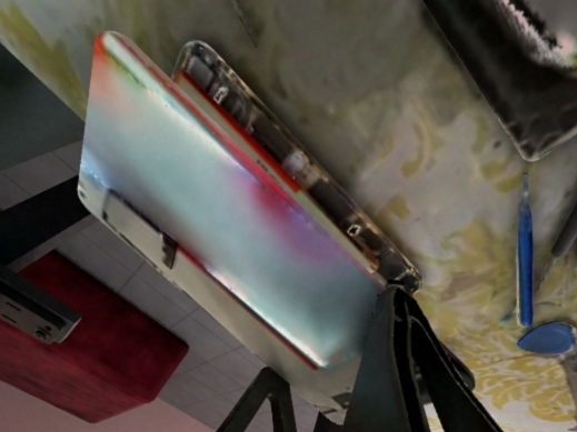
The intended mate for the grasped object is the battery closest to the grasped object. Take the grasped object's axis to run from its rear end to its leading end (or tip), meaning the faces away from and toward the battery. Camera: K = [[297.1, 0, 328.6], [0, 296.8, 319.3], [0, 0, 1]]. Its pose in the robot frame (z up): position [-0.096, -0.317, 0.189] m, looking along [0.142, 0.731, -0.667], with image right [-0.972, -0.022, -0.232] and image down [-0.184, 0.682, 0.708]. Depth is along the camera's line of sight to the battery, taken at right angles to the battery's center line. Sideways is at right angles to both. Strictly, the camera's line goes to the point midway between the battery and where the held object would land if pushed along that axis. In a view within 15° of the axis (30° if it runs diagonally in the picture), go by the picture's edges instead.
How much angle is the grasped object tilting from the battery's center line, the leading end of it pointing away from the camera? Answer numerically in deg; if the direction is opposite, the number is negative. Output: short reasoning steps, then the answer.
Leading end at (273, 284)
10 mm back along its center line: (260, 298)
If it were straight, that would be at (263, 301)
The difference has a component of 0.7 px closer to the camera
At about 1.72 px/mm, that's 0.7 / 1.72 = 0.4 mm
Its rear end leans asin(0.4 / 10) = 2° that way, so its leading end points farther from the camera
So: 2
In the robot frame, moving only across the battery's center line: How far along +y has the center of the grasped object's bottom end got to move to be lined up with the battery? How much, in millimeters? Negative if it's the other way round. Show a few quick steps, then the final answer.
Move right ≈ -20.3 mm, along [-0.82, 0.57, 0.00]
Move farther from the camera ≈ 13.2 mm, along [0.57, 0.82, 0.00]
y: -20.3 × 0.57 + 13.2 × 0.82 = -0.7 mm
So: -0.7
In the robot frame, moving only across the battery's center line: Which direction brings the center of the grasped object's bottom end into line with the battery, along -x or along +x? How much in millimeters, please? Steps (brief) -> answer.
Move right ≈ -20.3 mm, along [-0.82, 0.57, 0.00]
Move farther from the camera ≈ 13.2 mm, along [0.57, 0.82, 0.00]
x: -20.3 × -0.82 + 13.2 × 0.57 = 24.2 mm
So: +x, 24.2 mm
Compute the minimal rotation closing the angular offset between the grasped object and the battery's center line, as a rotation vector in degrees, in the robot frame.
[-7, -6, 0]
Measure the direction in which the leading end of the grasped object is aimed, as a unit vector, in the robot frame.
[-0.10, 0.12, -0.99]
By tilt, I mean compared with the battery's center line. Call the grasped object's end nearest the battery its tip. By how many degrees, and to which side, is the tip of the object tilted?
9° to the right
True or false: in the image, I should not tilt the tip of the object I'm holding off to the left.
False
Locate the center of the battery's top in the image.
(265, 213)
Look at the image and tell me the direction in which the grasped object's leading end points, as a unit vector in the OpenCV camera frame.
[0.33, -0.59, 0.73]
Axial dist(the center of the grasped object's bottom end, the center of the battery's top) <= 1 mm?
No
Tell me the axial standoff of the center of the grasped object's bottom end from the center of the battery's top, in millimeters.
52.9 mm
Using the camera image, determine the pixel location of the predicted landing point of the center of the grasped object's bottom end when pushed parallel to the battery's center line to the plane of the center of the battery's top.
(309, 220)
